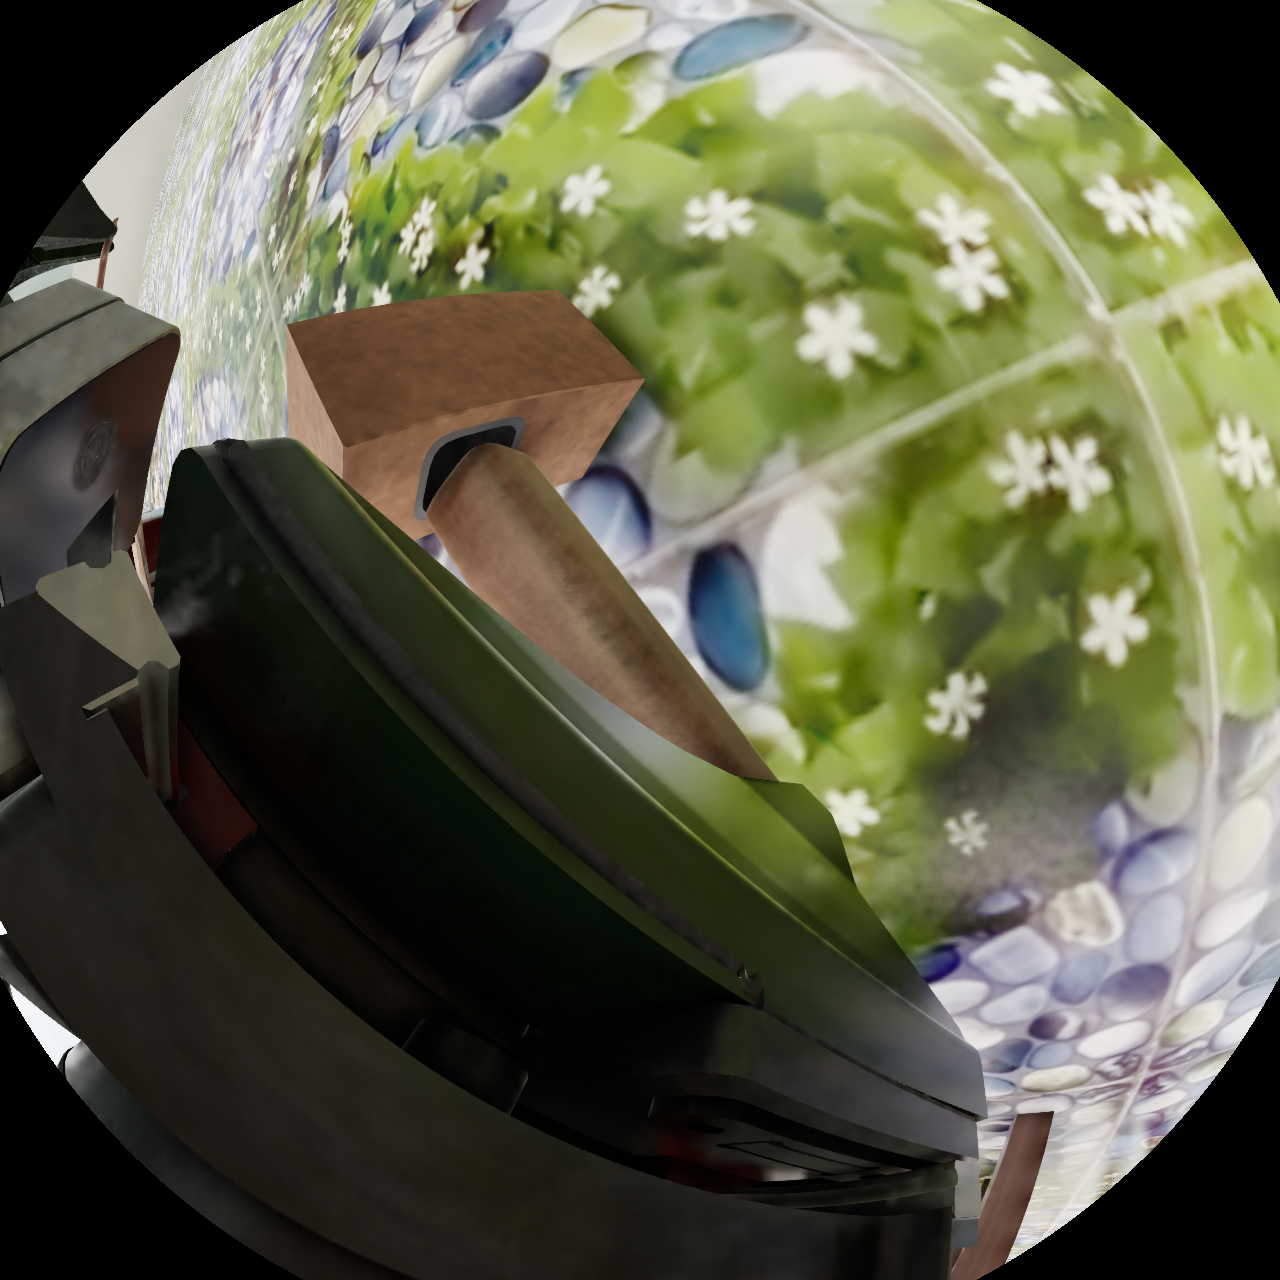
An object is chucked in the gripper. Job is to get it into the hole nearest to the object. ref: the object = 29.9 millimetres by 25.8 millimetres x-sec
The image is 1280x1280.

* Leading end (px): [474, 480]
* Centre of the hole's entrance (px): [468, 470]
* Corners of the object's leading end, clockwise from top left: [475, 436], [527, 454], [474, 518], [419, 510]
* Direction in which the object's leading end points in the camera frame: [-0.59, -0.79, 0.17]
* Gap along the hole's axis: 1.8 mm
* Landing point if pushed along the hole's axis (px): [471, 476]
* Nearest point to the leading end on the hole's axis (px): [471, 474]
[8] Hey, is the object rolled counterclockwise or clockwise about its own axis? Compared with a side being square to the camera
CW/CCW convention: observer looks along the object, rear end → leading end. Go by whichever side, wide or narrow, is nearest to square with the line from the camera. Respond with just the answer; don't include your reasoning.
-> Counterclockwise
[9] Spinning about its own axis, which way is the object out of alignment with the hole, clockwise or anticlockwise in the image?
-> It's out clockwise.
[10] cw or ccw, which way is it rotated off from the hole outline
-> cw
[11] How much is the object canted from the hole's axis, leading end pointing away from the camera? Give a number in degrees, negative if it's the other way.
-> 7
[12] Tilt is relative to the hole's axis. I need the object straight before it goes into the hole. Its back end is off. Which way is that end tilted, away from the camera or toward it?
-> Toward the camera.
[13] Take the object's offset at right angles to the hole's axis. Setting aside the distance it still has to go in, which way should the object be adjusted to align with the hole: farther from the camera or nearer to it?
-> Nearer
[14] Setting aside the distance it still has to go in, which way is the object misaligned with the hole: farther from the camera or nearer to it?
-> Farther
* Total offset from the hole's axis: 4.2 mm
